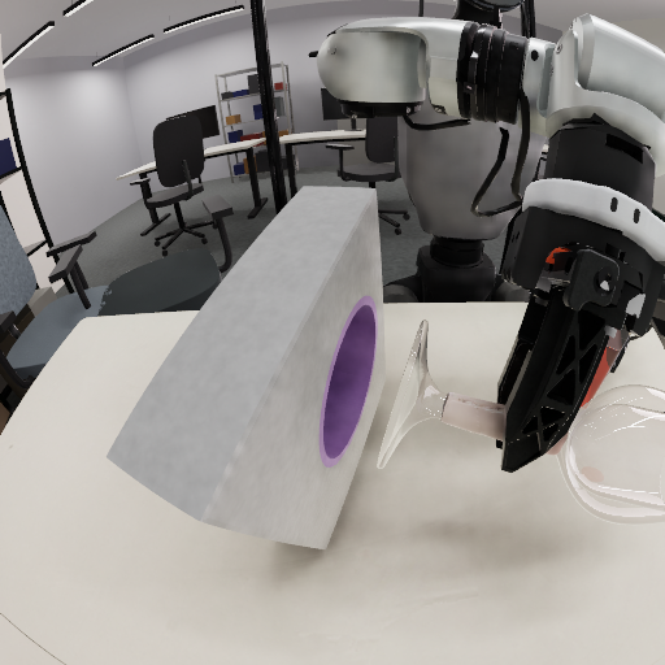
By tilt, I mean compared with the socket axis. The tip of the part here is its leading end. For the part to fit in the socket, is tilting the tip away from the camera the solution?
Yes
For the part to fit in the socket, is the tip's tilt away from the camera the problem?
No
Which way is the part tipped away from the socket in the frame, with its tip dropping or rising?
rising
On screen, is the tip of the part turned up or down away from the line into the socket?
up
